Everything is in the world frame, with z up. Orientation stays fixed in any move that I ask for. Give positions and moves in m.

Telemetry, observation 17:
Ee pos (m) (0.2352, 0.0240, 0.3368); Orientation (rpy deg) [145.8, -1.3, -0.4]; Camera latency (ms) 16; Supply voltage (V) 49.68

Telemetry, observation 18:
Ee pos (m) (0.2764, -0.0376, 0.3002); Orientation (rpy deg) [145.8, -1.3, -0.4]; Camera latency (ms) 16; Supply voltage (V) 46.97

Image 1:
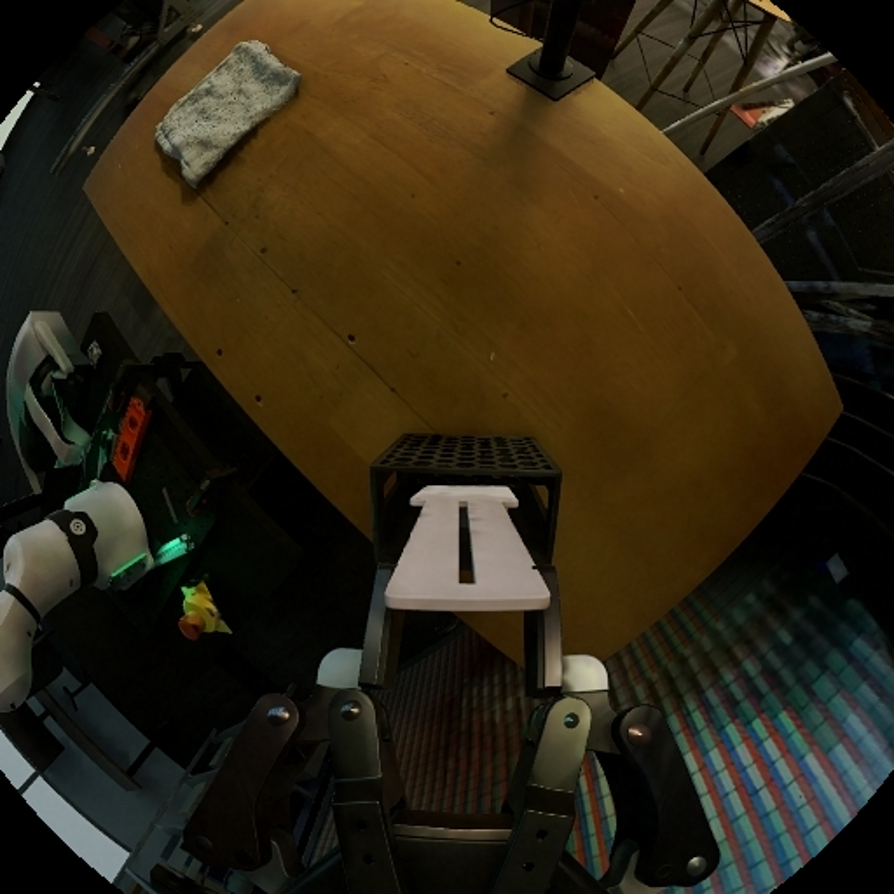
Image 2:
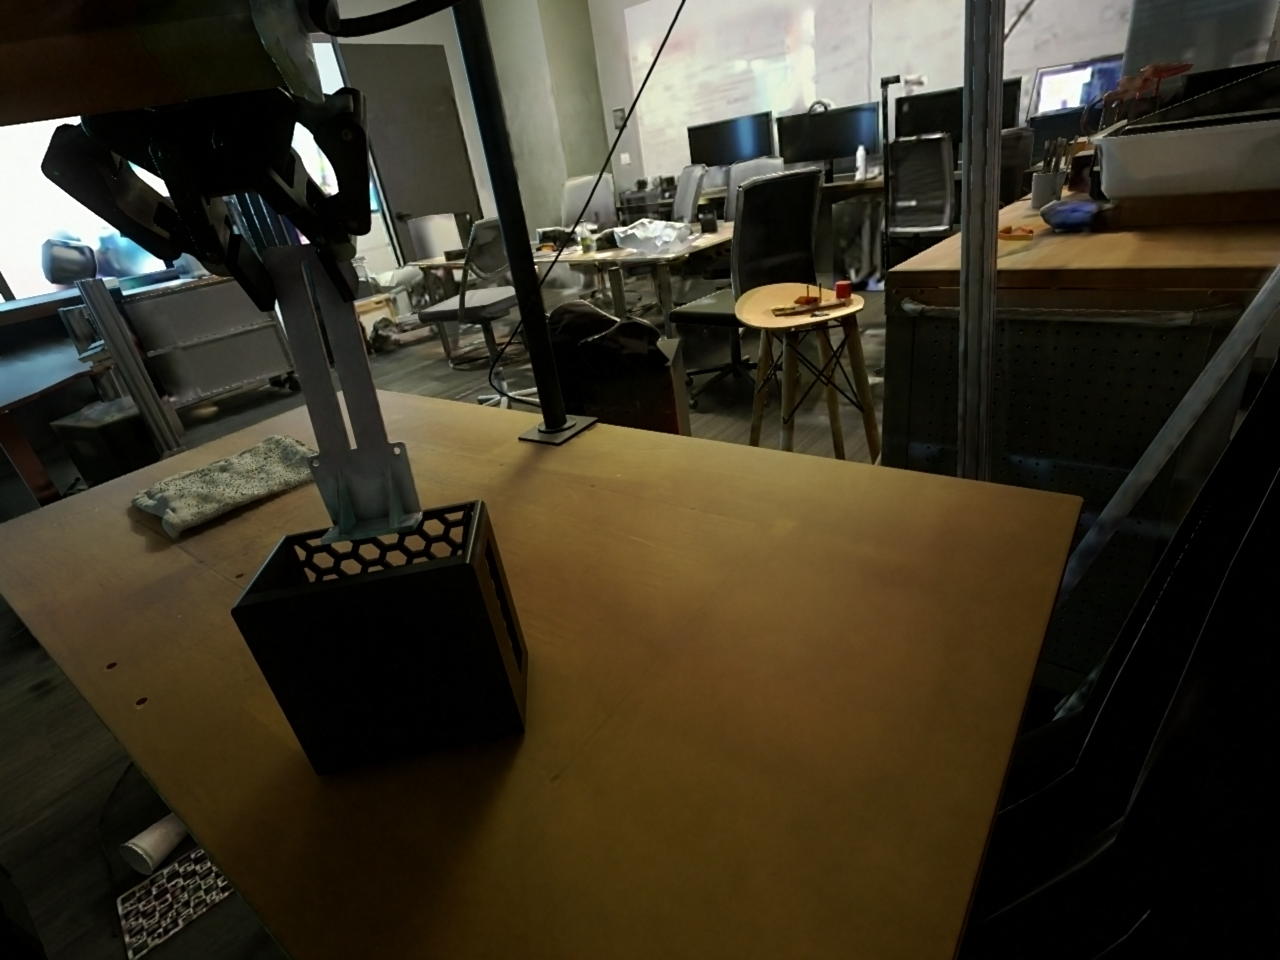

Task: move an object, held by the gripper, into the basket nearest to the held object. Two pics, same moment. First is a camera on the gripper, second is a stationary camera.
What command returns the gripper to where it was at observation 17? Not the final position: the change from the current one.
(-0.0412, 0.0616, 0.0366)
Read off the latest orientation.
[145.8, -1.3, -0.4]
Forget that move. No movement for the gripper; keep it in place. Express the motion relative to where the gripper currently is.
(0.0000, 0.0000, 0.0000)
